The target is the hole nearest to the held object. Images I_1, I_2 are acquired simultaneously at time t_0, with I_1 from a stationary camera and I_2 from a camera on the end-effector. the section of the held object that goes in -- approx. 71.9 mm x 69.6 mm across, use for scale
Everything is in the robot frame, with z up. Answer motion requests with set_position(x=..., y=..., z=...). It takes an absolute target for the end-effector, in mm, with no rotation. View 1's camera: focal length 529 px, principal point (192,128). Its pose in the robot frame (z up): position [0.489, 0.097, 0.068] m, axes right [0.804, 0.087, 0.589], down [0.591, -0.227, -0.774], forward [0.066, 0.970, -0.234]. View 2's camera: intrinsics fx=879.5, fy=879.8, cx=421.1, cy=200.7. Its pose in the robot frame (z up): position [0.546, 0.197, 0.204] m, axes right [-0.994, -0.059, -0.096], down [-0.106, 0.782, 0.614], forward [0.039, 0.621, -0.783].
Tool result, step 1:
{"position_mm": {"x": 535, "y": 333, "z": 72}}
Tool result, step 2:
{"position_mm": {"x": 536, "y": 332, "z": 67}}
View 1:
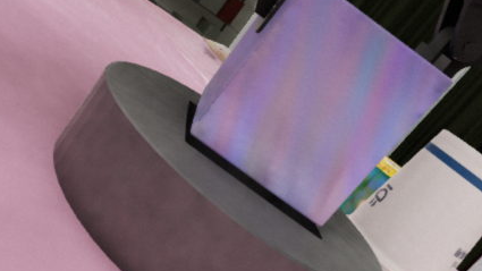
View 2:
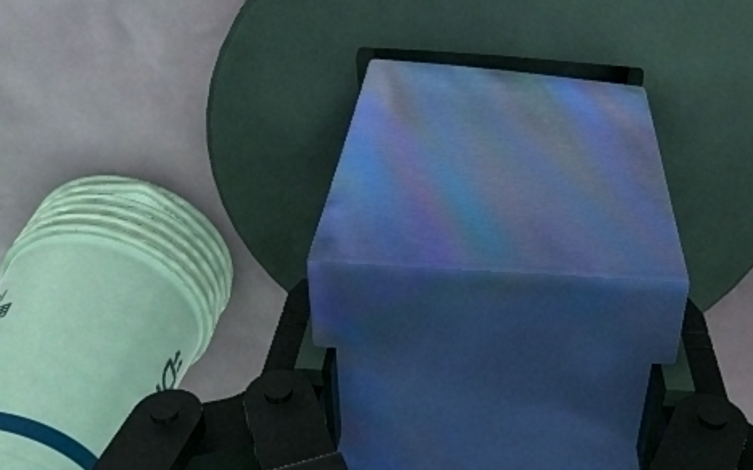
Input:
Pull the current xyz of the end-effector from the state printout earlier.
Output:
{"x": 536, "y": 332, "z": 67}
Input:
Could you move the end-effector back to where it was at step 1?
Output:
set_position(x=535, y=333, z=72)
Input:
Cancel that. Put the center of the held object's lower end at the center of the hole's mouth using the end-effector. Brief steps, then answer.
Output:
Now at {"x": 536, "y": 332, "z": 67}
Move by {"x": 1, "y": 0, "z": -6}
x: 536 + 1 = 537
y: 332 + 0 = 332
z: 67 - 6 = 61
So: set_position(x=537, y=332, z=61)
